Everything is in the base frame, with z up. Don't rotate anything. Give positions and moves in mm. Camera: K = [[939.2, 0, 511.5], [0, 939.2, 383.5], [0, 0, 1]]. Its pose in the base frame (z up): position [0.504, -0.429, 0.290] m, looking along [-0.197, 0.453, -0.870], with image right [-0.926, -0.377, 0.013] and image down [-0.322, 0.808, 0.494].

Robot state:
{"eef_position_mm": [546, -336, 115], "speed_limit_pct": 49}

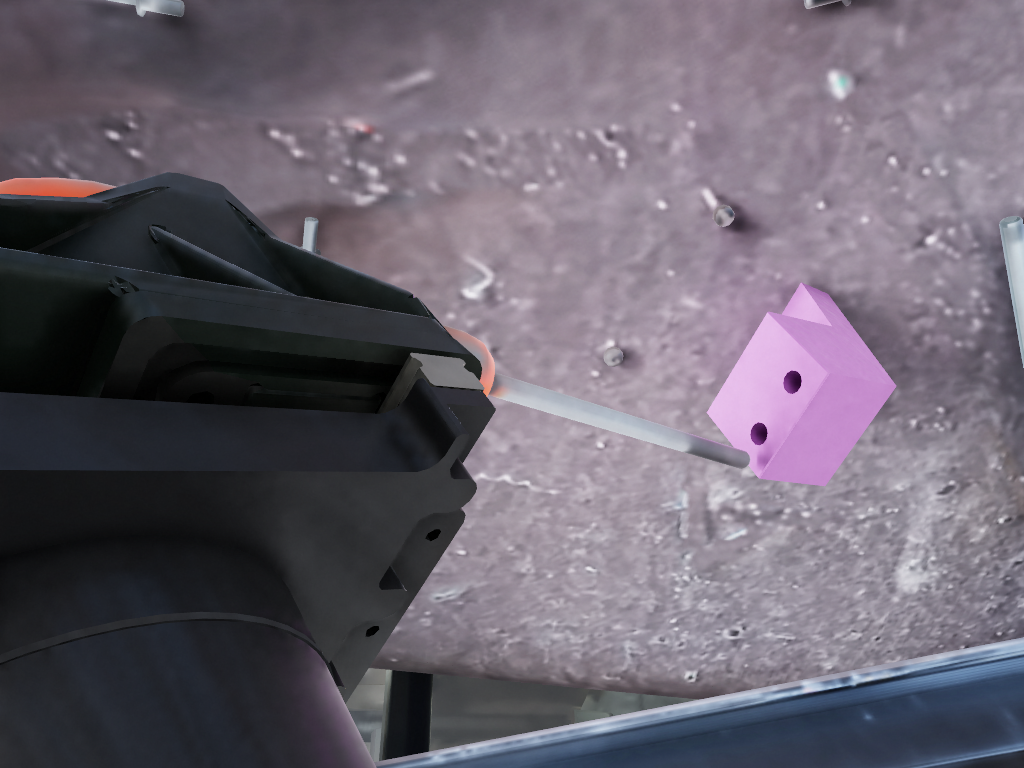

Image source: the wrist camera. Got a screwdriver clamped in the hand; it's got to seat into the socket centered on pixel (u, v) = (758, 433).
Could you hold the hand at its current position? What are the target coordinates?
[546, -336, 115]

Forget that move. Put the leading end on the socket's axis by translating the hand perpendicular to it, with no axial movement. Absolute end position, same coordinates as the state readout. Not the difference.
[548, -342, 109]
